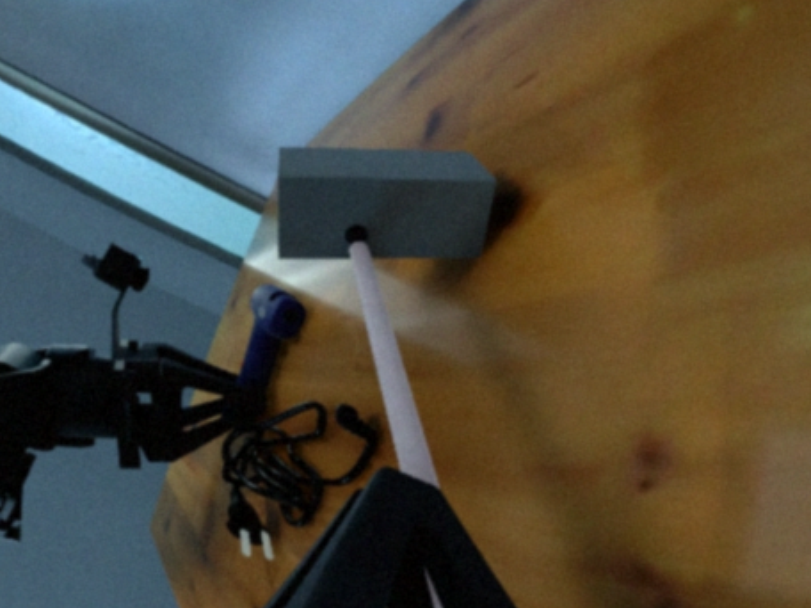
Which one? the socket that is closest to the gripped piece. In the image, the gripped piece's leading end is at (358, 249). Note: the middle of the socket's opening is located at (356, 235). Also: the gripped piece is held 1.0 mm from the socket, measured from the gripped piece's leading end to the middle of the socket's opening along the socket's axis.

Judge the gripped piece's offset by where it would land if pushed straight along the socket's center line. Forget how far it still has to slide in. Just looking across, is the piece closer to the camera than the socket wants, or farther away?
farther away
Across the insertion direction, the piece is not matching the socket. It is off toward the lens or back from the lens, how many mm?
Back from the lens, 6 mm.
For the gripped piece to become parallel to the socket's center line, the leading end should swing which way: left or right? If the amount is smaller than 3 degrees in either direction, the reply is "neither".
neither
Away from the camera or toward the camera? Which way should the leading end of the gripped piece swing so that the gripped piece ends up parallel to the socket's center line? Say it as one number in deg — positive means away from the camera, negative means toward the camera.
-1
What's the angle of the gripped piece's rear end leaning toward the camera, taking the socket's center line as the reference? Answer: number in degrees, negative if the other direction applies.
1
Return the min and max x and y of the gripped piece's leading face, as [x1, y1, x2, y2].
[349, 240, 367, 257]
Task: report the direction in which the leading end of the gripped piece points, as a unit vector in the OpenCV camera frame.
[-0.13, -0.44, 0.89]
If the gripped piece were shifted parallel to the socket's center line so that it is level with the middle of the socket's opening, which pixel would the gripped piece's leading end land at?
(358, 247)
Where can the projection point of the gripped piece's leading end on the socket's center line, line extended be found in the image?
(356, 236)
